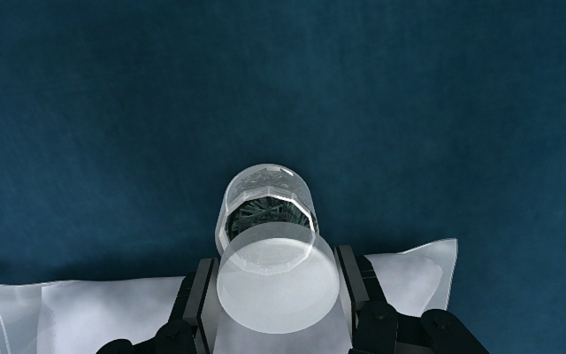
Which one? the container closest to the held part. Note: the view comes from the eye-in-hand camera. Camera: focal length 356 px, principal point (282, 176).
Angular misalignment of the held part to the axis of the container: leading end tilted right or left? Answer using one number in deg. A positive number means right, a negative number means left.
0
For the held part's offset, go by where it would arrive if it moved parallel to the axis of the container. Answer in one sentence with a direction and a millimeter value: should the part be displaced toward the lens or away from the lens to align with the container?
It should be displaced 9.0 mm toward the lens.
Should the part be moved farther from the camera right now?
No
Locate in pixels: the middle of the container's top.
(267, 236)
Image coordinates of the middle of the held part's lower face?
(278, 271)
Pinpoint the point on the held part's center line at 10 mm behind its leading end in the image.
(278, 286)
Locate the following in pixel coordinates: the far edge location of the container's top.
(268, 275)
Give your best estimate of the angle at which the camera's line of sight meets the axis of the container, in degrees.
33
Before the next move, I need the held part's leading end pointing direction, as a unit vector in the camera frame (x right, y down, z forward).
[-0.03, -0.42, 0.91]
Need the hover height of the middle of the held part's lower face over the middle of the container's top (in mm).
15.4
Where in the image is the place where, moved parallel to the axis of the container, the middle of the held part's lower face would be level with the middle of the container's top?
(277, 251)
